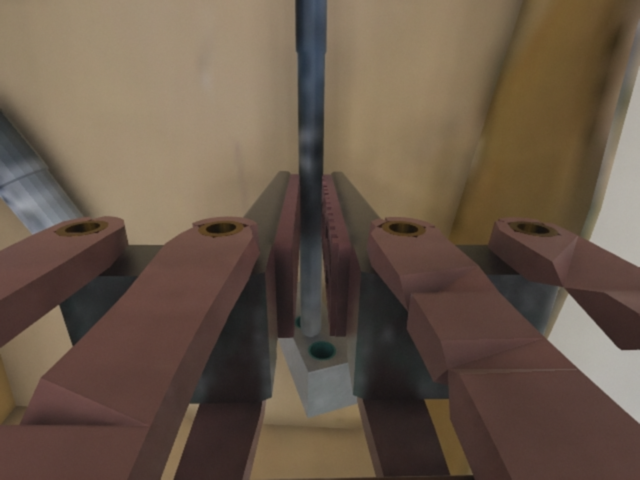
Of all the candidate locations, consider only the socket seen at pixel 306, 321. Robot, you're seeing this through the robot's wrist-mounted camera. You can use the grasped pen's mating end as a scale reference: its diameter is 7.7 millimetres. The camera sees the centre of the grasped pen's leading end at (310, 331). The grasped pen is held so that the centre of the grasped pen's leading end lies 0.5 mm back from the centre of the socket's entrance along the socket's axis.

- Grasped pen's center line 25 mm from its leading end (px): (310, 273)
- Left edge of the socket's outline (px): (296, 321)
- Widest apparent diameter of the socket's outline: 21 px
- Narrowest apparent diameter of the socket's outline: 13 px
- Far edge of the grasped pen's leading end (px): (310, 325)
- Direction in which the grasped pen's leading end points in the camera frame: [-0.01, 0.92, 0.38]
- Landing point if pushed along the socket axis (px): (310, 332)
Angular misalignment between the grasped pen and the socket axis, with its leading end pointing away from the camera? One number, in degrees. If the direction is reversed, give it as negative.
0
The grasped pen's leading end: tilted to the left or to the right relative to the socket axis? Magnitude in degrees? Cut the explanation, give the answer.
1° right
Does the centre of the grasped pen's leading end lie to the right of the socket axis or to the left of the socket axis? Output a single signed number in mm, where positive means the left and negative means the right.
-1.6
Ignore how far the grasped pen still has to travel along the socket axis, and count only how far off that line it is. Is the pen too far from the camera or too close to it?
Too close to the camera, by 6.7 mm.
